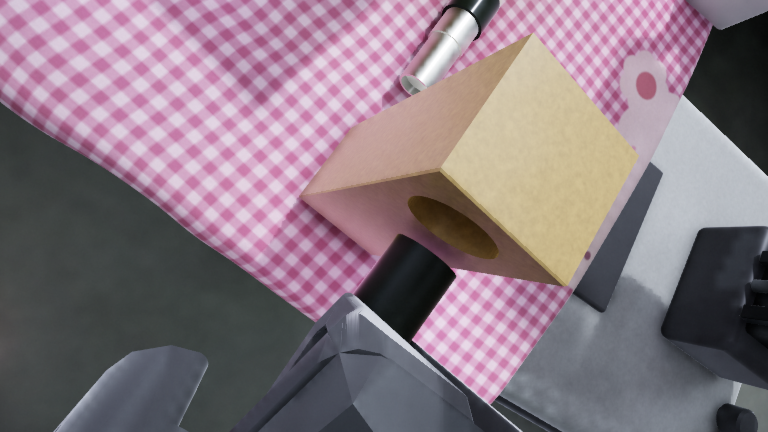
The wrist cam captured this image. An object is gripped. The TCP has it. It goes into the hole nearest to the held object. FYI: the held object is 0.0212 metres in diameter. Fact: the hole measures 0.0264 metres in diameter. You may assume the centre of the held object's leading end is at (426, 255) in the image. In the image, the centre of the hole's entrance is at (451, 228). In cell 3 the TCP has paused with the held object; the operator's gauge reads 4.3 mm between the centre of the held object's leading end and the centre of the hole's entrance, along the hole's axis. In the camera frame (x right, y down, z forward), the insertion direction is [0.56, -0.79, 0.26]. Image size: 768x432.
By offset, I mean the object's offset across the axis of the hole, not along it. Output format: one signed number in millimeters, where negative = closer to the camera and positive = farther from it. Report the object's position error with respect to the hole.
21.3
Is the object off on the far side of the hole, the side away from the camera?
Yes
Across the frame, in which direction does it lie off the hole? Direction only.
left
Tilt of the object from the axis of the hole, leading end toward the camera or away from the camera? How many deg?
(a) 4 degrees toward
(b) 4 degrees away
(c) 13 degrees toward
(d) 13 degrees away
a
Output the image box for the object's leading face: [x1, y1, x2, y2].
[397, 233, 456, 277]
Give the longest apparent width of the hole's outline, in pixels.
106 px
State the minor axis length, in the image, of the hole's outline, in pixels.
33 px
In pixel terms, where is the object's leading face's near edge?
(429, 250)
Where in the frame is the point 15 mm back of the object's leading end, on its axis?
(396, 297)
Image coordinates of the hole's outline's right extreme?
(496, 257)
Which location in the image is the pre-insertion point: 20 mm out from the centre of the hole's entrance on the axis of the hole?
(408, 294)
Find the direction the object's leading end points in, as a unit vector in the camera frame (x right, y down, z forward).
[0.60, -0.78, 0.18]
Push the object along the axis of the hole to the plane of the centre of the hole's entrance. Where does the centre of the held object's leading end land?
(434, 244)
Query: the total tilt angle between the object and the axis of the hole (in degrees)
5 degrees
